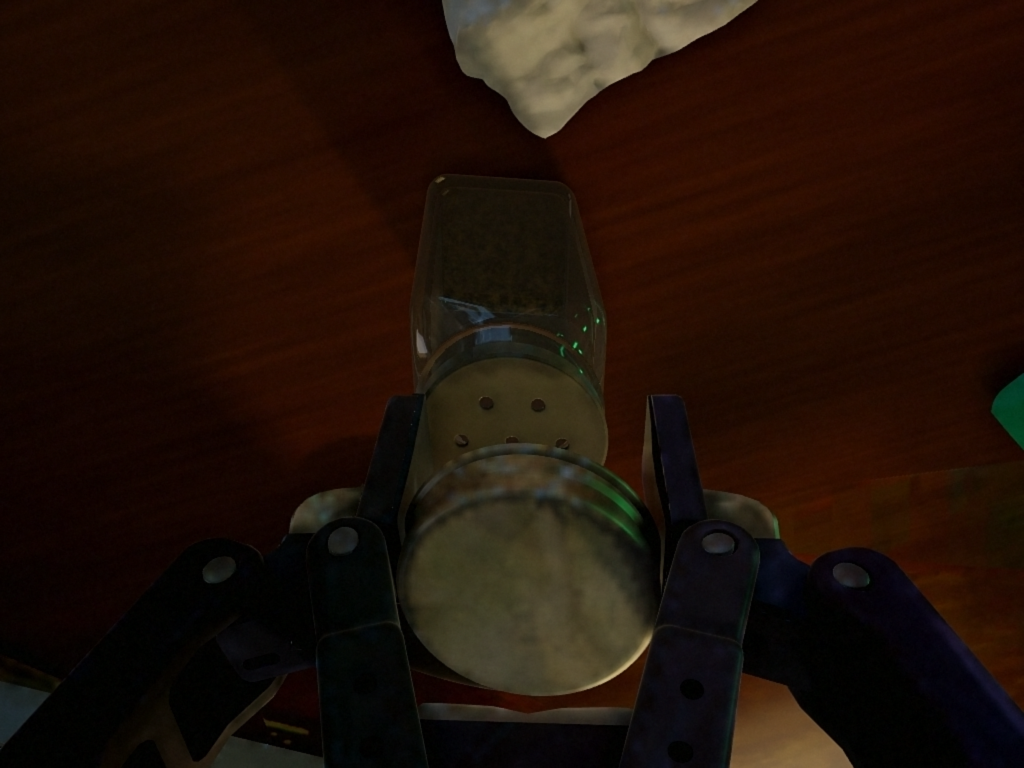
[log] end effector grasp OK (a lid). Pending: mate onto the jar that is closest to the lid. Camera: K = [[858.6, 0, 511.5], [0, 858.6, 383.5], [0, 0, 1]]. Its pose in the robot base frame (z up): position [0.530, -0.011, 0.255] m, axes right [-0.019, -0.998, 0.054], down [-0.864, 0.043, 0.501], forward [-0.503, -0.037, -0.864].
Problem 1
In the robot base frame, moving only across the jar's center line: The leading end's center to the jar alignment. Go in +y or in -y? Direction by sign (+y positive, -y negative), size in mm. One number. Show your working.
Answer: Move right ≈ -2.0 mm, along [0.07, -1.00, 0.00]
Move away from the camera ≈ -0.6 mm, along [-1.00, -0.07, 0.00]
y: -2.0 × -1.0 + -0.6 × -0.07 = 2.0 mm
=> 2.0
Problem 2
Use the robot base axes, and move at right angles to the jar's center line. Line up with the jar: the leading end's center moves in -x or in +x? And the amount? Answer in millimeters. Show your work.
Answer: Move right ≈ -2.0 mm, along [0.07, -1.00, 0.00]
Move away from the camera ≈ -0.6 mm, along [-1.00, -0.07, 0.00]
x: -2.0 × 0.07 + -0.6 × -1.0 = 0.5 mm
=> 0.5 mm +x
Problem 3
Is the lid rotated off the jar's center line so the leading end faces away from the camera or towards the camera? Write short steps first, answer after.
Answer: Leading end at (532, 553)
10 mm back along its center line: (531, 592)
If it were straight, that would be at (537, 593)
The difference has a component of 1.2 px towards the camera
At about 4.43 px/mm, that's 1.2 / 4.43 = 0.3 mm
Its back end leans asin(0.3 / 10) = 2° that way, so its leading end points away from the camera
=> away
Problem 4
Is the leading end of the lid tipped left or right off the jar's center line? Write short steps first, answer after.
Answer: Leading end at (532, 553)
10 mm back along its center line: (531, 592)
If it were straight, that would be at (537, 593)
The difference has a component of 5.5 px left
At about 5.99 px/mm, that's 5.5 / 5.99 = 0.9 mm
Its back end leans asin(0.9 / 10) = 5° that way, so its leading end points right
=> right
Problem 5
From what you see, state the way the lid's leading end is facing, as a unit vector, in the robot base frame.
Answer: [-0.02, -0.09, -1.00]
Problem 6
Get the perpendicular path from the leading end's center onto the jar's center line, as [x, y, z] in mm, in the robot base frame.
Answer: [0.5, 2.0, 0.0]
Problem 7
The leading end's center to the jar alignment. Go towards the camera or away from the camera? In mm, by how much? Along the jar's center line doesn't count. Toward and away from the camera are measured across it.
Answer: 0.6 mm towards
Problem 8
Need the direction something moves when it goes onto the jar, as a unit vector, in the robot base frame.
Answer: [0.00, 0.00, -1.00]
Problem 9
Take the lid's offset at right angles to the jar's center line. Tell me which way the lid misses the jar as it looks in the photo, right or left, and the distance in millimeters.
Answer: Right, 2.0 millimeters
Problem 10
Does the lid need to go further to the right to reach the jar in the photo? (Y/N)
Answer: N
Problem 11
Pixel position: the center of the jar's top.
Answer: (511, 444)
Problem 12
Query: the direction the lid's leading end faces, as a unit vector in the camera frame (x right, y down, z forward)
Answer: [0.04, -0.49, 0.87]
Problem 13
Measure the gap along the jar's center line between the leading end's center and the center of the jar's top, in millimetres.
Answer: 33.9
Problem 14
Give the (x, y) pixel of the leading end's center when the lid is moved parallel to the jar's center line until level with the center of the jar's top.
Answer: (520, 445)
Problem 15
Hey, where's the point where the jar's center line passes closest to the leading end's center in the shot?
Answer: (521, 551)
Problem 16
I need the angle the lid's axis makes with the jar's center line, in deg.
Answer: 5
